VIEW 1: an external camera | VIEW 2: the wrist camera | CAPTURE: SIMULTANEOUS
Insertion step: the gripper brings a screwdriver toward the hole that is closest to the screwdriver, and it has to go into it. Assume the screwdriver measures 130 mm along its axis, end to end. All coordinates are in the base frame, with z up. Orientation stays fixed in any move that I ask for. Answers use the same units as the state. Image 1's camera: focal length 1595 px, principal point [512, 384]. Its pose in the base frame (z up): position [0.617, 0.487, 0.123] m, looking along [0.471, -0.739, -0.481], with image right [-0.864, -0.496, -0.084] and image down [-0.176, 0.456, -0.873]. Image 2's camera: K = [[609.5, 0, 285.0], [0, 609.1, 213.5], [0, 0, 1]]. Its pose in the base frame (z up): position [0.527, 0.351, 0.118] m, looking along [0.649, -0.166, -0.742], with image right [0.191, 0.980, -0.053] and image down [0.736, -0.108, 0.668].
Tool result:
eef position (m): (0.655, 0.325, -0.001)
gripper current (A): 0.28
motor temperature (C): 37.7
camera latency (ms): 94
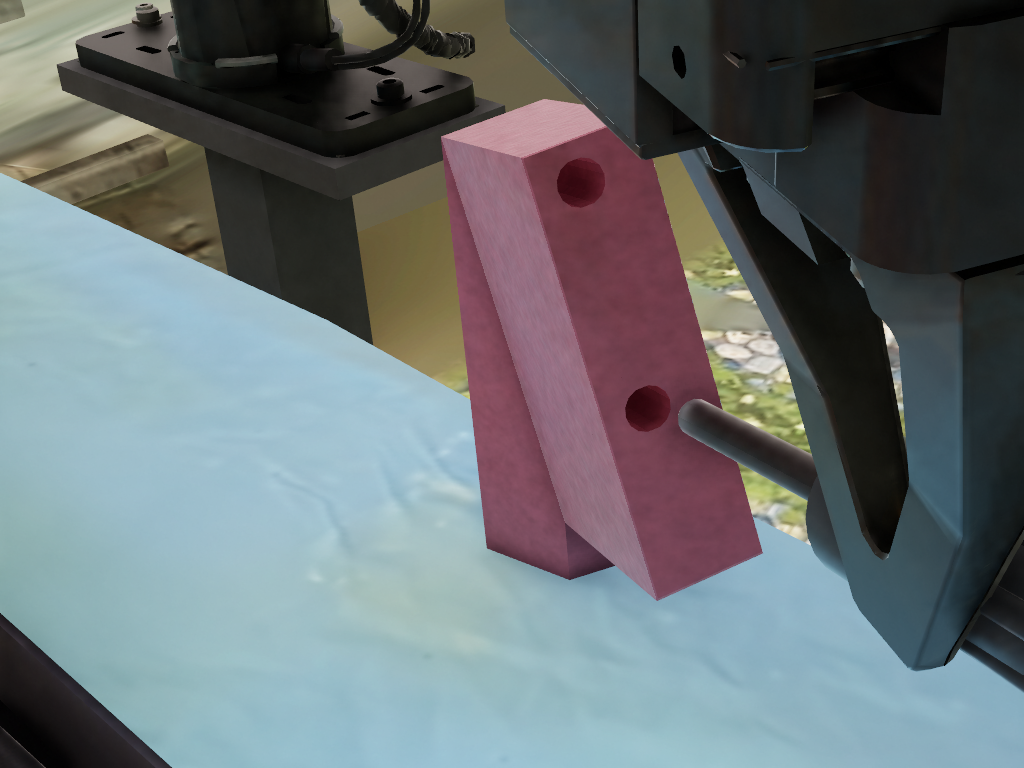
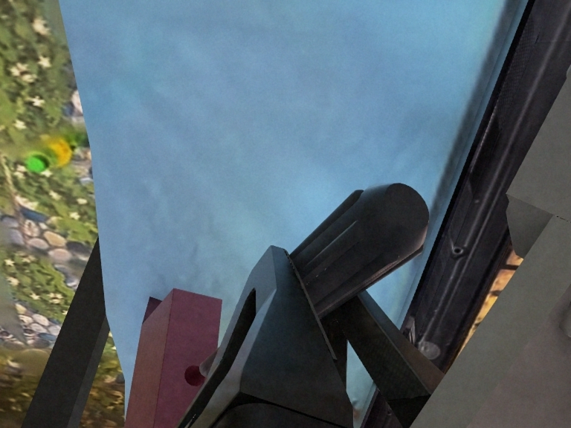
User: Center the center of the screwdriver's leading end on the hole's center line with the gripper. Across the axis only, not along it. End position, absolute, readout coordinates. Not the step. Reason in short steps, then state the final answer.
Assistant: Now at (0.655, 0.325, -0.001)
Move by (0.000, 0.001, -0.003)
x: 0.655 + 0.000 = 0.655
y: 0.325 + 0.001 = 0.326
z: -0.001 - 0.003 = -0.004
Final answer: (0.655, 0.326, -0.004)
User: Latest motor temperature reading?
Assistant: 37.7 C
